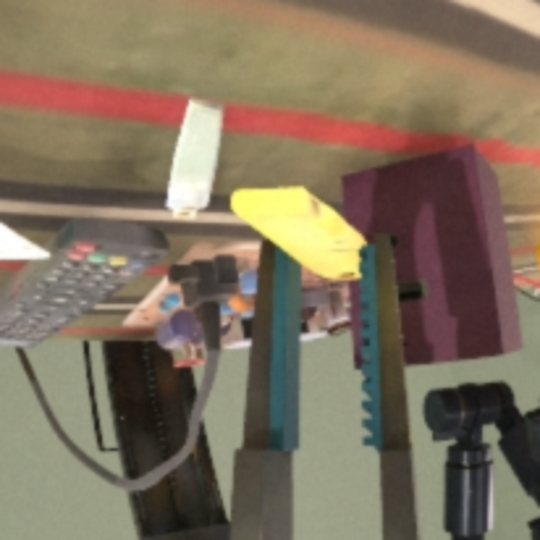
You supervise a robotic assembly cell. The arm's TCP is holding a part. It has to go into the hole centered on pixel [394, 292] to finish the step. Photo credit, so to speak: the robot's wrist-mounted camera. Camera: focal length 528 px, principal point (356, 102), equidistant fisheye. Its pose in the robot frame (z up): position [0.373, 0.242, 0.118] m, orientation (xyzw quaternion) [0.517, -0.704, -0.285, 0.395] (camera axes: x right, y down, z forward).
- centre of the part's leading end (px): (354, 273)
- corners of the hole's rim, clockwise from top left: (367, 288), (421, 280), (423, 297), (368, 304)
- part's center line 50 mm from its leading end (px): (321, 243)
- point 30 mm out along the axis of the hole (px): (356, 286)
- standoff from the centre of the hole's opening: 19.9 mm
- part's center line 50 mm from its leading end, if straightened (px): (262, 249)
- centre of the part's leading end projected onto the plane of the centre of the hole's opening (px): (378, 279)
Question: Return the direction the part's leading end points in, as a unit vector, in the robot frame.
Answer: [-1.00, -0.02, -0.07]
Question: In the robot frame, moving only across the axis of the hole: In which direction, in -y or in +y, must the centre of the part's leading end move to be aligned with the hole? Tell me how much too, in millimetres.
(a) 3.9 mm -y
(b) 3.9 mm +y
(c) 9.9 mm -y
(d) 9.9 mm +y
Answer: a
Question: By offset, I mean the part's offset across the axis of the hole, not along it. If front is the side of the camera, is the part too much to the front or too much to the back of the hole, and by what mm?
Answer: Too much to the back, 7.0 mm.
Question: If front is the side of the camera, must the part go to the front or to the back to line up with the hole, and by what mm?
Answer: To the front, 7.0 mm.
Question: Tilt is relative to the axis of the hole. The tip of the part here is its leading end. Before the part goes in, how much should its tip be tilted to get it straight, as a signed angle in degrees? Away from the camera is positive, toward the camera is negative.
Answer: -17°
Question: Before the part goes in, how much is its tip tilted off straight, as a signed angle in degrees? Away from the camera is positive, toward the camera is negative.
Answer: +17°
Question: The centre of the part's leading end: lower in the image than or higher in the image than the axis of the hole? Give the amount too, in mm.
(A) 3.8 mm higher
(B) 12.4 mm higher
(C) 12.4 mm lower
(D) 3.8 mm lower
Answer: A
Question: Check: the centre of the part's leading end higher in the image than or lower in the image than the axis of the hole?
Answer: higher
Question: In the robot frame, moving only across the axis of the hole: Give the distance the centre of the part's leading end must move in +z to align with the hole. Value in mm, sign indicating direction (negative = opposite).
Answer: 6.8
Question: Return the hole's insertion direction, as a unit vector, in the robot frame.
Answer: [-0.95, -0.31, 0.00]
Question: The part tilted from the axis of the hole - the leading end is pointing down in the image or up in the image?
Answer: down
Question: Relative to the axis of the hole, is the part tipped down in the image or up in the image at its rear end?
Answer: up
